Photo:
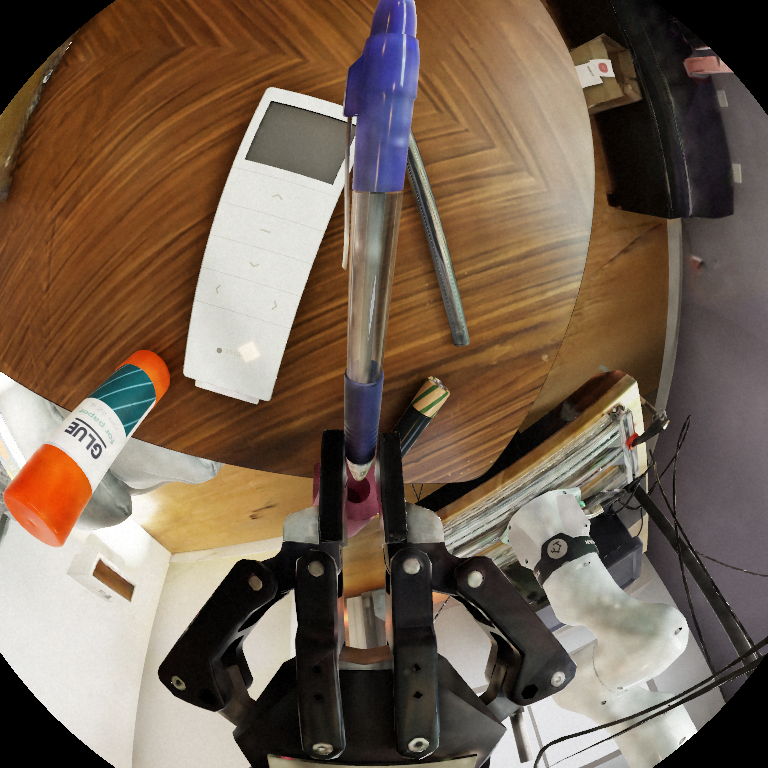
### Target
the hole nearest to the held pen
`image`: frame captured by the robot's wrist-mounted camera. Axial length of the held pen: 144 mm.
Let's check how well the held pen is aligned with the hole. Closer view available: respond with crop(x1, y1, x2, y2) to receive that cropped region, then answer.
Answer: crop(320, 420, 420, 520)
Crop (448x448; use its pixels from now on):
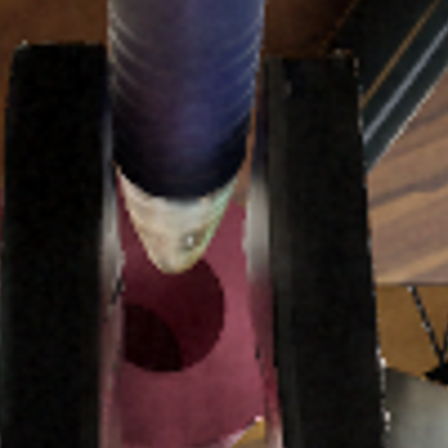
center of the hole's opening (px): [161, 305]
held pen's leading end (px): [174, 256]
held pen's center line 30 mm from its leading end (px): [183, 58]
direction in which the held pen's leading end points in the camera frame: [-0.08, 0.71, 0.70]
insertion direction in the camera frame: [-0.30, 0.61, 0.73]
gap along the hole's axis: 4 mm
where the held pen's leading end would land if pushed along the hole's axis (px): [164, 272]
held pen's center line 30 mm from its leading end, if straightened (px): [272, 101]
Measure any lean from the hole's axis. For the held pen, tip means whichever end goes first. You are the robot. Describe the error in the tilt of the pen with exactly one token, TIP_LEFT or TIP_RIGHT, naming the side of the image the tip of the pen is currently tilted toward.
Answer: TIP_RIGHT
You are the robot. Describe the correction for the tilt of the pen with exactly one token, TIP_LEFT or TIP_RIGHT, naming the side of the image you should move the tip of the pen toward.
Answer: TIP_LEFT
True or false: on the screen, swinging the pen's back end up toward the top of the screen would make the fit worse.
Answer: True
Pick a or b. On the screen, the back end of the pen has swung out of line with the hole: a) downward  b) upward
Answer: b
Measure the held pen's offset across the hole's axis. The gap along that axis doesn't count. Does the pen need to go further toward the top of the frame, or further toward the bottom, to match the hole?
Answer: Further toward the bottom
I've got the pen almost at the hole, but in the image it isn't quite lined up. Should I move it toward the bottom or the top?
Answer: bottom
